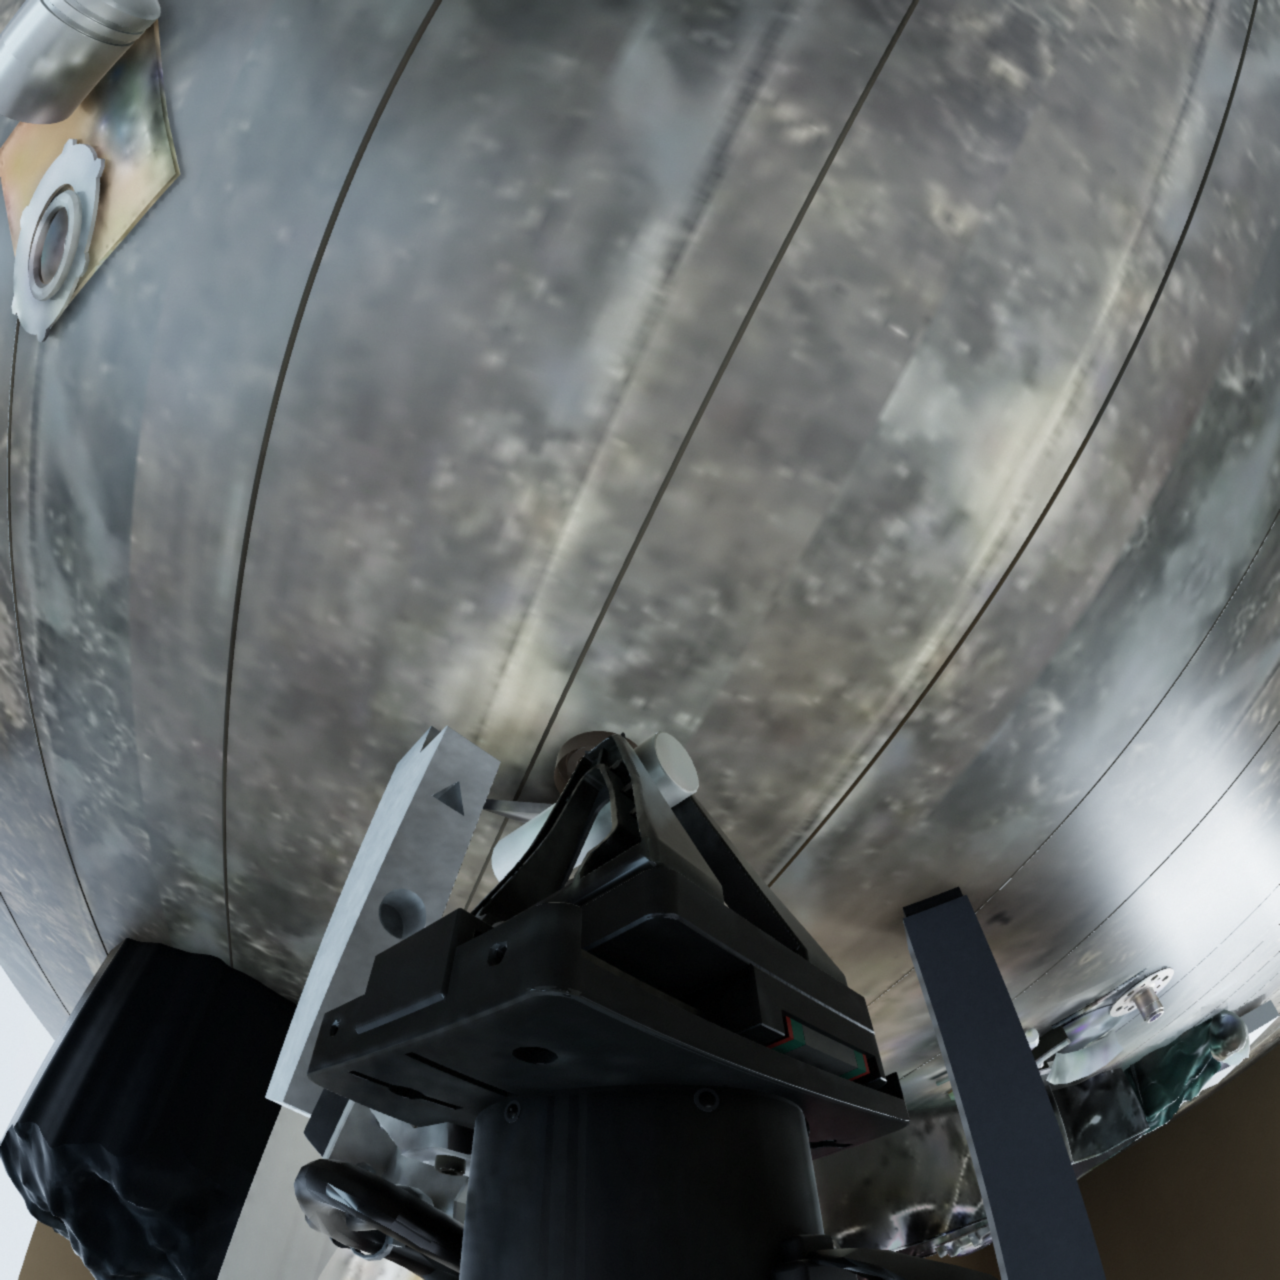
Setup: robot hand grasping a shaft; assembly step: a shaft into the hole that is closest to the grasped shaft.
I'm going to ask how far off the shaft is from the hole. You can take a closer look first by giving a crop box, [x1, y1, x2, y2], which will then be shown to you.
[330, 630, 780, 1080]
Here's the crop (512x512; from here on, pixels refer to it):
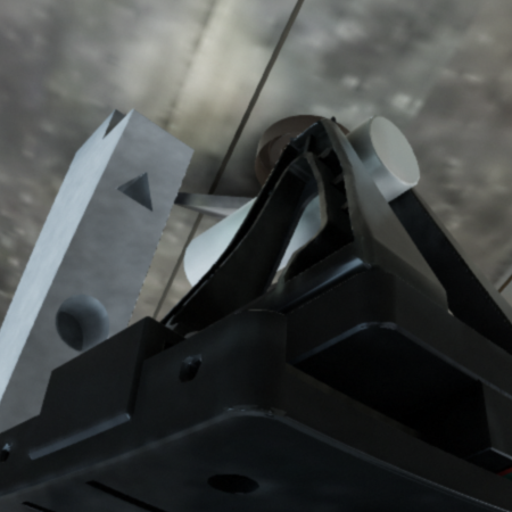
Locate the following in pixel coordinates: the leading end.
[209, 269]
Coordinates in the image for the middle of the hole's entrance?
[83, 322]
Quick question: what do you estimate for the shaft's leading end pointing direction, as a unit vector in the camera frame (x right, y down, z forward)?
[-0.75, 0.57, 0.33]
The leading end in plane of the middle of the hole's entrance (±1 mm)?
No
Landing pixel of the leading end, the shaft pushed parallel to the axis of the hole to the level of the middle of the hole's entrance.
[97, 330]
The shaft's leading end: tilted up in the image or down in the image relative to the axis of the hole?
Down
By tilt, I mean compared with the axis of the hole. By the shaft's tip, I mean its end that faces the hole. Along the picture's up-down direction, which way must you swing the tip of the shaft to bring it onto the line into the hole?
Upward
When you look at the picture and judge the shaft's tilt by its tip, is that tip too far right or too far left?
The tip is too far left.
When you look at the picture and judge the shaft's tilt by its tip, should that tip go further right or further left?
The tip should go further right.
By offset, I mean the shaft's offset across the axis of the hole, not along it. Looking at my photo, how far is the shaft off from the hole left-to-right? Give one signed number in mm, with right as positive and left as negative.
+5.8 mm
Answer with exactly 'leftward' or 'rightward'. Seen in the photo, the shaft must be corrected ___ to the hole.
leftward
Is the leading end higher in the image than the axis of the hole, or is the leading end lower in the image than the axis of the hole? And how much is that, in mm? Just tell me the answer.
Lower, 1.3 mm
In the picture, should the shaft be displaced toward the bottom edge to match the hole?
No
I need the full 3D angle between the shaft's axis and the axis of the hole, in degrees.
13.4°
